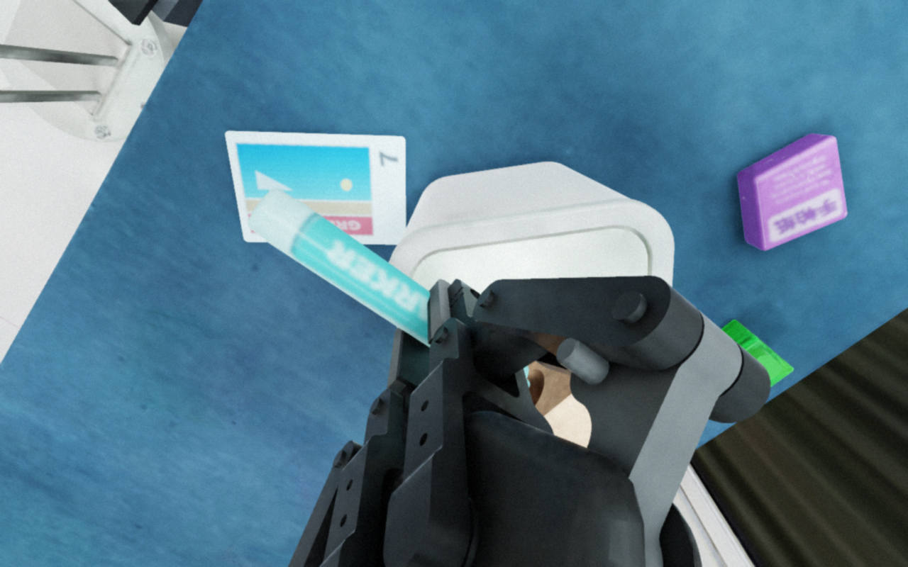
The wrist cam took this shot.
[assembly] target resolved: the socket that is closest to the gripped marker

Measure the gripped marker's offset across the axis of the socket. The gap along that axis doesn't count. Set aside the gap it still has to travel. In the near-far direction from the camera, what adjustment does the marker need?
Move it farther from the camera.

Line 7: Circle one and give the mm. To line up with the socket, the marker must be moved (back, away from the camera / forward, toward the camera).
Back, away from the camera, 1.8 mm

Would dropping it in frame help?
Yes

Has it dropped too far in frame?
No

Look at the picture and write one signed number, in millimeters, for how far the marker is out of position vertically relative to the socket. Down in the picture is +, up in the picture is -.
-3.1 mm

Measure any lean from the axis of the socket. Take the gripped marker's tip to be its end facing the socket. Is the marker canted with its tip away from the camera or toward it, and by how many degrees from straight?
Tip away from the camera, 3°

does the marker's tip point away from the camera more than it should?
yes

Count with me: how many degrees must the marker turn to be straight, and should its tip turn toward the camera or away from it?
3 degrees, toward the camera.
